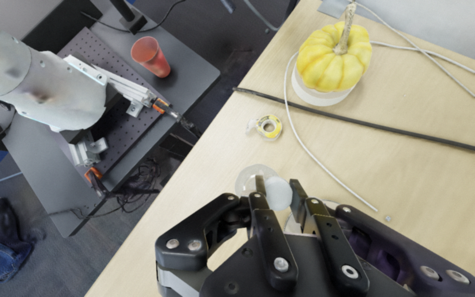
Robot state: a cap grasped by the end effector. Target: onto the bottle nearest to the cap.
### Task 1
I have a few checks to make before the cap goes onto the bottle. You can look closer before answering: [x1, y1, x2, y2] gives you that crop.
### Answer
[210, 150, 320, 260]
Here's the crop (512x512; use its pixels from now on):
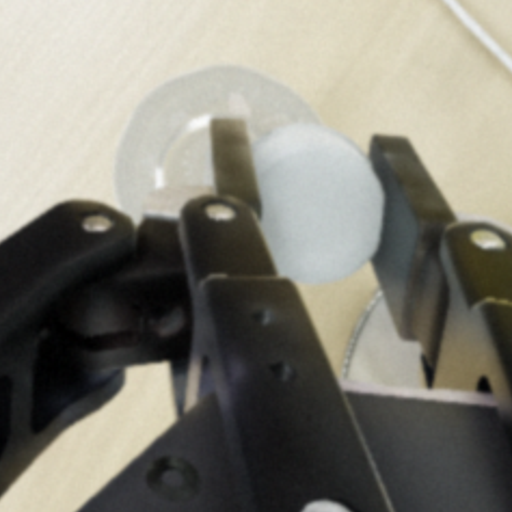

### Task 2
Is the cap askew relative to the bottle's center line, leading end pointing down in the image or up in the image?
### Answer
Up

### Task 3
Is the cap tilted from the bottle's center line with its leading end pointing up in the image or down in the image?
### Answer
Up

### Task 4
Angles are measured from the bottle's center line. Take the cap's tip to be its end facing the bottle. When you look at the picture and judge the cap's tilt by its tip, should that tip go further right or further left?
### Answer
The tip should go further right.

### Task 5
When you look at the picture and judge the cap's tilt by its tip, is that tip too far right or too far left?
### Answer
The tip is too far left.

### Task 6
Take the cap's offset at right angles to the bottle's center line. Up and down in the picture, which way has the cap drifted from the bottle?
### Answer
Down

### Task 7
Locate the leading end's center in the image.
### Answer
[304, 195]

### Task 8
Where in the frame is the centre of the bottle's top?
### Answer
[219, 180]

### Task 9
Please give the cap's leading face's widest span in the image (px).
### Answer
149 px

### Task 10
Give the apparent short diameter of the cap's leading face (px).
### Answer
144 px

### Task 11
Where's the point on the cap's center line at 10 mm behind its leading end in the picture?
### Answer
[312, 211]

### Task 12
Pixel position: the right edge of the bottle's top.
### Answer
[275, 180]

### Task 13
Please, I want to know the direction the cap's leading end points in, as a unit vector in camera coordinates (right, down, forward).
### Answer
[0.06, -0.05, 1.00]

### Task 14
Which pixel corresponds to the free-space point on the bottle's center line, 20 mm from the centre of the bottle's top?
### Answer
[216, 182]

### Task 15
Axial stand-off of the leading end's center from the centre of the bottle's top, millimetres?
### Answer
Unclear when looking along the axis: probably 13 to 33 mm. A look from the side would settle it.

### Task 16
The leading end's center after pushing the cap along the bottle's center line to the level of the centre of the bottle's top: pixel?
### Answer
[296, 191]

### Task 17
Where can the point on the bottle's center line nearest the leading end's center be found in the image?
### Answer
[215, 182]

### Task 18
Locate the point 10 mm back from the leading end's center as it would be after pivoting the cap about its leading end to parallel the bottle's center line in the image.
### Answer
[307, 197]
